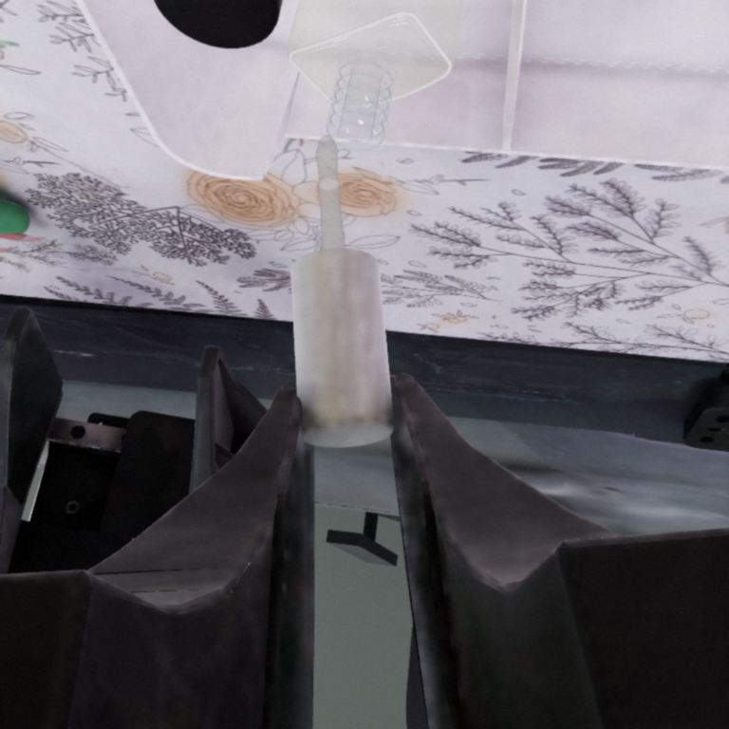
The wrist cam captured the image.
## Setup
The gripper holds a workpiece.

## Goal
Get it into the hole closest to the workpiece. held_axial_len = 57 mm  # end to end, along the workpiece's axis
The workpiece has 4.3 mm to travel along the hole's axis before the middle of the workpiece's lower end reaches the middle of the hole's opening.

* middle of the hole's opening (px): (354,135)
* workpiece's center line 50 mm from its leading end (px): (344,393)
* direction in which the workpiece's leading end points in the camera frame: [-0.08, -0.93, 0.35]
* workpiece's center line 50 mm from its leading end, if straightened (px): (272,391)

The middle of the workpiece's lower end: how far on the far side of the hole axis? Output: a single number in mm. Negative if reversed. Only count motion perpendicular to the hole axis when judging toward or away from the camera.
-3.5

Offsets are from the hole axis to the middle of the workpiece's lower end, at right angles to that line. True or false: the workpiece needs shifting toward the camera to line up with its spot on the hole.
False

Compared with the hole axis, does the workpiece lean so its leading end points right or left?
left

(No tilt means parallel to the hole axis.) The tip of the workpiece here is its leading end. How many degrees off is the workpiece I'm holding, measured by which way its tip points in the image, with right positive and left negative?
-13°

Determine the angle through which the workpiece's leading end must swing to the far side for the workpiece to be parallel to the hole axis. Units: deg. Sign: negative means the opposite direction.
-3

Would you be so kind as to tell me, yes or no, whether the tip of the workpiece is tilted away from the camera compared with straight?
Yes
